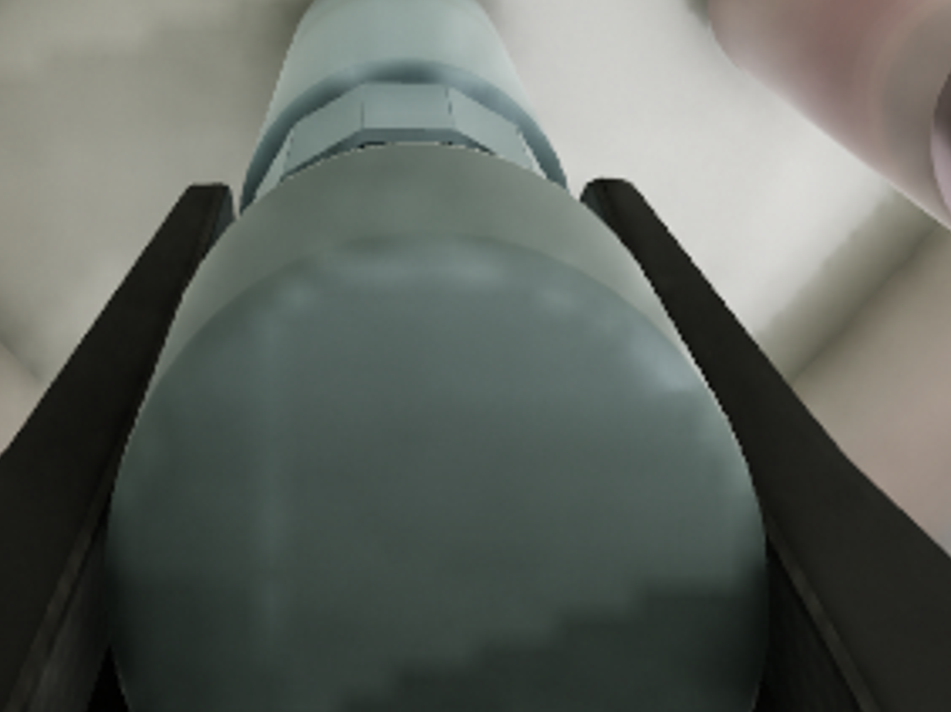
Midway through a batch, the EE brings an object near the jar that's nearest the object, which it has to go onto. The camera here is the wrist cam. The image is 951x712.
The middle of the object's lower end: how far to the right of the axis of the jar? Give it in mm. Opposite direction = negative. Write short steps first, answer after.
Leading end at [419, 398], jar at [410, 307]
Gap along the axis ≈ 15.3 mm
Pushed straight on, it lands at [411, 282]
Its miss has a component of 2.9 px to the right
Scale that way ≈ 9.94 px/mm
Offset = 2.9 / 9.94 = 0.3 mm
So: 0.3
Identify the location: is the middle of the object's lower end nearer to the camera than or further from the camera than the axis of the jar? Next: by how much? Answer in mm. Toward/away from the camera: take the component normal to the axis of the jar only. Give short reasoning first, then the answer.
Leading end at [419, 398], jar at [410, 307]
Gap along the axis ≈ 15.3 mm
Pushed straight on, it lands at [411, 282]
Its miss has a component of 24.4 px nearer to the camera
Scale that way ≈ 10.27 px/mm
Offset = 24.4 / 10.27 = 2.4 mm
So: 2.4 mm nearer
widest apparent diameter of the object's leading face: 537 px
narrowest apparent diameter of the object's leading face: 510 px
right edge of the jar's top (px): [590, 299]
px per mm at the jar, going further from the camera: 10.3
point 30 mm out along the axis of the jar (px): [429, 615]
